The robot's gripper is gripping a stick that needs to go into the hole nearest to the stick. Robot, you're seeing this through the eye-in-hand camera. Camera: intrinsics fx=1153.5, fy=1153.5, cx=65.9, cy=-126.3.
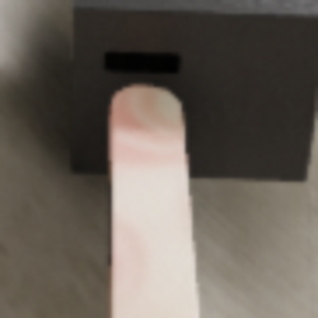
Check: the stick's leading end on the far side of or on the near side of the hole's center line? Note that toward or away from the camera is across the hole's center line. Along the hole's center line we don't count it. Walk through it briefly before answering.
Leading end at (145, 91), hole at (142, 62)
Gap along the axis ≈ 7.2 mm
Pushed straight in, it lands at (145, 69)
Its miss has a component of 6.3 px to the far side
Scale that way ≈ 3.72 px/mm
Offset = 6.3 / 3.72 = 1.7 mm
=> far side
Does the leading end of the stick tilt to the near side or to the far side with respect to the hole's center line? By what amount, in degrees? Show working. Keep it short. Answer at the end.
If it were straight, the stick would be seen about 41° from end-on
It's seen about 39° from end-on
Its tail end leans 41 - 39 = 2° to the near side, so its leading end points to the far side
=> 2° to the far side
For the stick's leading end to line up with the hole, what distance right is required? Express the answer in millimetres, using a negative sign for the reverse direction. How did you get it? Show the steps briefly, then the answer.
Leading end at (145, 91), hole at (142, 62)
Gap along the axis ≈ 7.2 mm
Pushed straight in, it lands at (145, 69)
Its miss has a component of 2.7 px right
Scale that way ≈ 4.77 px/mm
Offset = 2.7 / 4.77 = 0.6 mm
=> -0.6
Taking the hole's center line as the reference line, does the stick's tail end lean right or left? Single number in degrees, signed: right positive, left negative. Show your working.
Leading end at (145, 91)
50 mm back along its center line: (151, 281)
If it were straight, that would be at (149, 289)
The difference has a component of 2.1 px right
At about 5.99 px/mm, that's 2.1 / 5.99 = 0.4 mm
Its tail end leans asin(0.4 / 50) = 0° that way
=> 0
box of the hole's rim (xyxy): [104, 51, 180, 74]
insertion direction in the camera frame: [0.05, -0.50, 0.86]
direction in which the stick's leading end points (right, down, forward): [0.04, -0.47, 0.88]
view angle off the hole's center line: 39°
